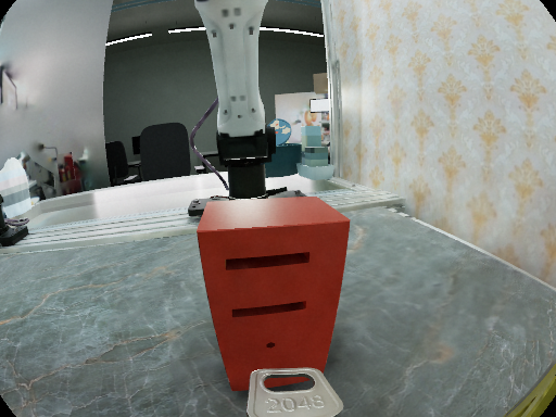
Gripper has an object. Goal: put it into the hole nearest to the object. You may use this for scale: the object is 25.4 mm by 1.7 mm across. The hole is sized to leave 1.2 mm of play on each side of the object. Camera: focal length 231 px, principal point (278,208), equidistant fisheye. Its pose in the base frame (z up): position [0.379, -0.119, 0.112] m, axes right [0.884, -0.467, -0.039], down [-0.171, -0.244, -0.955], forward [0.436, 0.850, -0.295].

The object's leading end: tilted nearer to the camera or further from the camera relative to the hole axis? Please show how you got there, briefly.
If it were straight, the object would be seen about 58° from end-on
It's seen about 53° from end-on
Its rear end leans 58 - 53 = 5° nearer to the camera, so its leading end points further from the camera
Answer: further

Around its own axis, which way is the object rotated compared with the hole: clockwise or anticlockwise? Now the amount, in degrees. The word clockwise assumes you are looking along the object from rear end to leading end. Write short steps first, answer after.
Across its leading end, its midline runs from (251,369) to (316,368)
Matched to the hole, that would run from (251,373) to (318,364)
So it's rolled about 12° clockwise
Answer: 12 deg clockwise

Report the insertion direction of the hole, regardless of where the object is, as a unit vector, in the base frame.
[0.29, 0.96, 0.00]

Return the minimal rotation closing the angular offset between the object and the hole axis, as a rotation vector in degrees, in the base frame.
[4, -1, 1]

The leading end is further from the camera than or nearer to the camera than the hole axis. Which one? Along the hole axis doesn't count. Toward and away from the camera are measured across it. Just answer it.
further

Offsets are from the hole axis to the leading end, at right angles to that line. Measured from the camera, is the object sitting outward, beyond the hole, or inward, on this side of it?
Outward

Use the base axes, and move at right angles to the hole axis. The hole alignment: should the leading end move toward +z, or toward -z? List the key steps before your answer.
Move to the right ≈ 0.0 mm, along [0.95, -0.29, 0.12]
Move further from the camera ≈ -3.3 mm, along [0.11, -0.03, -0.99]
z: 0.0 × 0.12 + -3.3 × -0.99 = 3.3 mm
Answer: +z

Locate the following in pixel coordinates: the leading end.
(285,369)

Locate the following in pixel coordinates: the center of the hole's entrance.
(269,309)

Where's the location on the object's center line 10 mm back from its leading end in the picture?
(292,396)

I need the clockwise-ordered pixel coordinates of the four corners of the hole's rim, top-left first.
(231,309), (306,300), (305,308), (232,317)

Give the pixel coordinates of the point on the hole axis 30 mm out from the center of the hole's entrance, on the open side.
(287,377)

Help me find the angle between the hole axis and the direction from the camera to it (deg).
43

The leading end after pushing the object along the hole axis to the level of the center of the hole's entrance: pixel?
(271,316)

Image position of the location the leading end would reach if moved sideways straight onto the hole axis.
(284,364)
